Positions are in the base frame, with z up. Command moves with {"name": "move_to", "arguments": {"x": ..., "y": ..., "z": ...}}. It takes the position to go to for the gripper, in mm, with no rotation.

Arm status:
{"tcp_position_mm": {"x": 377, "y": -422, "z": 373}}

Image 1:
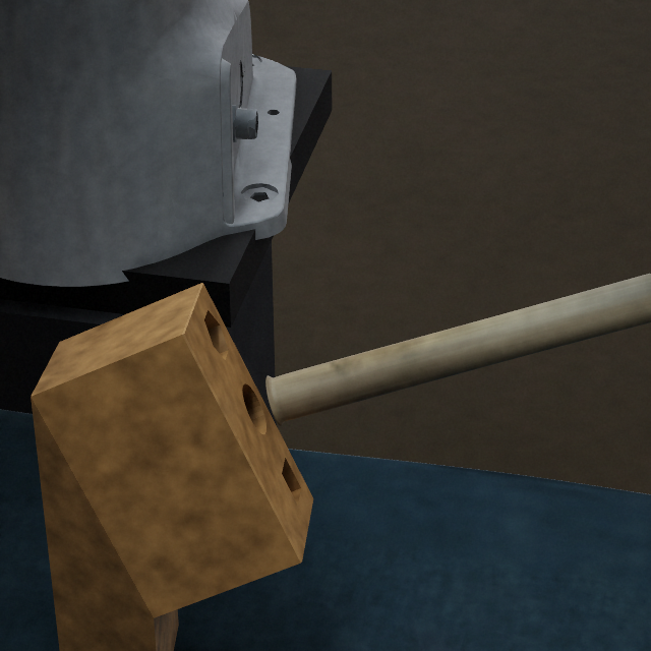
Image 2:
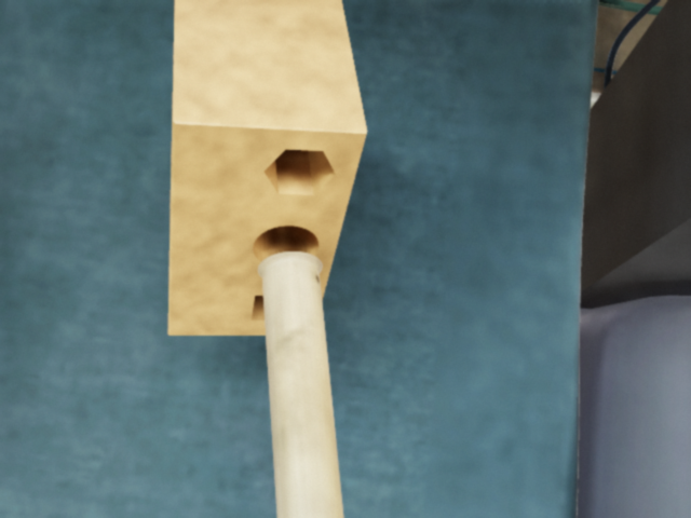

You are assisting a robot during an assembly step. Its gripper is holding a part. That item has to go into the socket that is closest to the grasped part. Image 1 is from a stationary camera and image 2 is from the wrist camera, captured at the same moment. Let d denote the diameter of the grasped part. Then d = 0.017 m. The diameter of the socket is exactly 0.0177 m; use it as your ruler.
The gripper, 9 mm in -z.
{"name": "move_to", "arguments": {"x": 377, "y": -422, "z": 364}}
